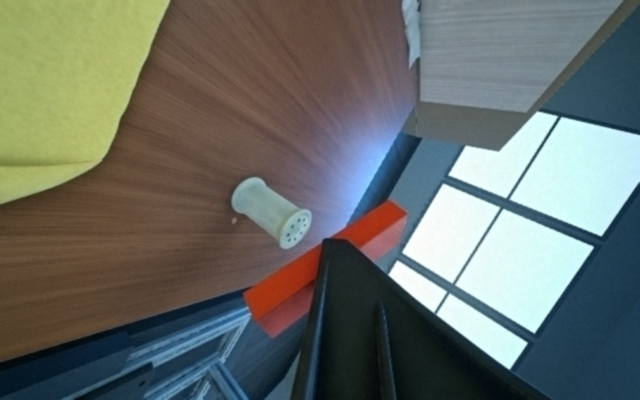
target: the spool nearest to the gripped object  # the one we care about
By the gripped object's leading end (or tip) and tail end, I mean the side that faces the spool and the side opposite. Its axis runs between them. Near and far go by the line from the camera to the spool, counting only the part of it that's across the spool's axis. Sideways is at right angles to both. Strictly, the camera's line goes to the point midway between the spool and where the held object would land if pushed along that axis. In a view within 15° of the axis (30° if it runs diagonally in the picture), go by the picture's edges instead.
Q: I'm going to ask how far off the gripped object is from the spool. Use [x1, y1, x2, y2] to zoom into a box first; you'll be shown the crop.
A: [170, 50, 450, 330]
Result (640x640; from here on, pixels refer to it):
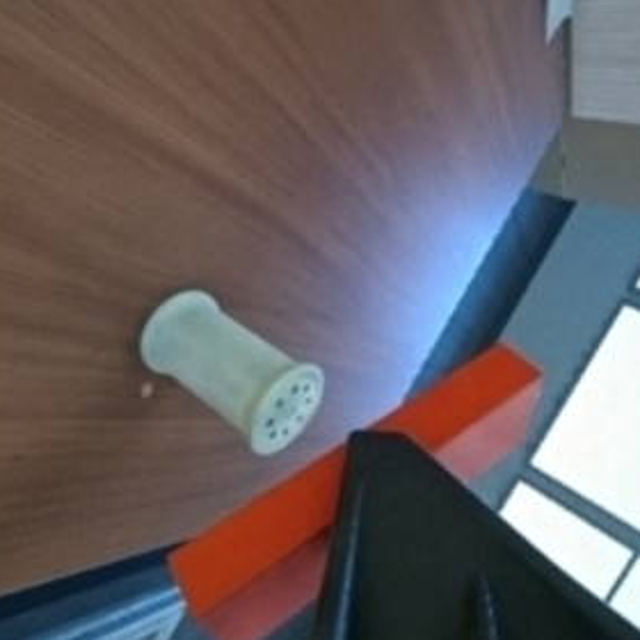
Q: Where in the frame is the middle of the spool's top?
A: [290, 411]
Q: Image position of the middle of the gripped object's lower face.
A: [361, 466]
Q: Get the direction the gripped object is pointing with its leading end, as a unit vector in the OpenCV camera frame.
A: [-0.56, -0.55, 0.61]
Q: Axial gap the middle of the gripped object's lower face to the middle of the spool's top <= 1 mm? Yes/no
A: No
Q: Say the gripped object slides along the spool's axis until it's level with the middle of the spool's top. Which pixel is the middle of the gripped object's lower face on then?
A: [273, 402]
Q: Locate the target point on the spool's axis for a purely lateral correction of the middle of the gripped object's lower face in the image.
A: [373, 471]
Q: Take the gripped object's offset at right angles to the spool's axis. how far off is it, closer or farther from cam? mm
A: closer, 11.3 mm
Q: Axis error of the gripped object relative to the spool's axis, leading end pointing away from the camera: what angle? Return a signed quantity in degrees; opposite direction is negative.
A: 10
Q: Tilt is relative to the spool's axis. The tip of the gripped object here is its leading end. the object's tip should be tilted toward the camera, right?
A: yes
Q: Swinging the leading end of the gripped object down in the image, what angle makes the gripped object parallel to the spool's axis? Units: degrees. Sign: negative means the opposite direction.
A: 13
